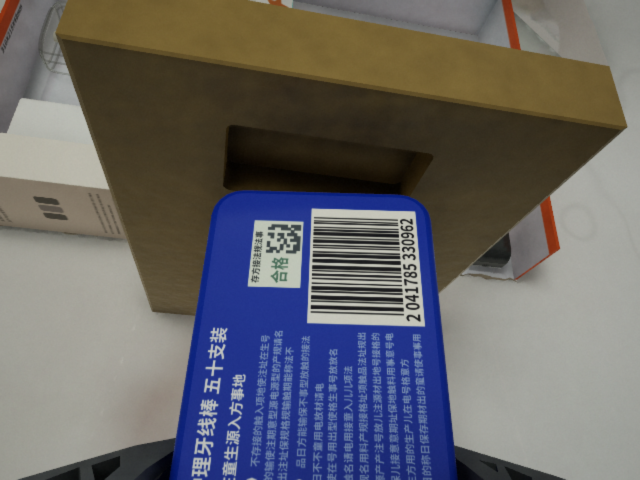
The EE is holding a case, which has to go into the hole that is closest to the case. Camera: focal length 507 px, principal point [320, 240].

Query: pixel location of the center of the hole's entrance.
[323, 173]

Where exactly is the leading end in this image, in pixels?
[321, 220]

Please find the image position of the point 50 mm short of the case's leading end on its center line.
[316, 399]

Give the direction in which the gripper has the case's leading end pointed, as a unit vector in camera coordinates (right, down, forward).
[0.02, -0.86, 0.51]

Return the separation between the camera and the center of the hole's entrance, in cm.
14.9 cm

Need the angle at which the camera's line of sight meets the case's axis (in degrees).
57°

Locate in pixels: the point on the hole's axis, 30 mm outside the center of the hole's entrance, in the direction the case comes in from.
[319, 267]

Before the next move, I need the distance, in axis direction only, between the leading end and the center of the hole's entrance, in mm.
13.9 mm

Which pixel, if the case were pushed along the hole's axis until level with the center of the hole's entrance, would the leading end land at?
[322, 179]

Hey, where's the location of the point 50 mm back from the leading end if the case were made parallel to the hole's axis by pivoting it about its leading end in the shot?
[313, 402]

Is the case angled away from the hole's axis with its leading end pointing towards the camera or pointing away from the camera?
Away

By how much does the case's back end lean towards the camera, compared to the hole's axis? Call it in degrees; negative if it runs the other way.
4

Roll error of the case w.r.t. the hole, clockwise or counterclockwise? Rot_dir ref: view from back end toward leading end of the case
Counterclockwise

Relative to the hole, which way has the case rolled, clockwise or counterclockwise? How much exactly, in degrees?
Counterclockwise, 10°

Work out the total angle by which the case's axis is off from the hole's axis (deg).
4°
